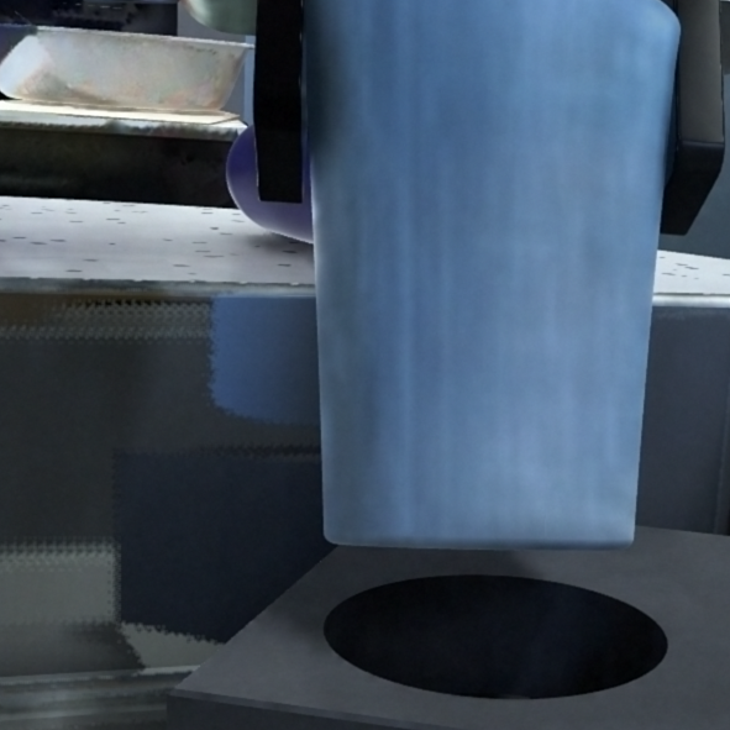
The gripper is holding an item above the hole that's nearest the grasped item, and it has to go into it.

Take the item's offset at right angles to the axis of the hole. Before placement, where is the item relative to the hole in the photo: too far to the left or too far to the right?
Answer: It's too far to the left.

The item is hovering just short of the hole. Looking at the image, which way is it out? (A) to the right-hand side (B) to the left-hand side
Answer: B

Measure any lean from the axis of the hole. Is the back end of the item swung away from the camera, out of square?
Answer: Yes

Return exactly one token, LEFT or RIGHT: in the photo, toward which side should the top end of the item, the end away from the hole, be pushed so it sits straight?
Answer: RIGHT

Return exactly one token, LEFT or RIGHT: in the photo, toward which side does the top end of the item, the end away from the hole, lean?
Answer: LEFT

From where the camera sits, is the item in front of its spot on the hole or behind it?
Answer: behind

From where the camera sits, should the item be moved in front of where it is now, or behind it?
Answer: in front

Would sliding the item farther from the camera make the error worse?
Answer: Yes
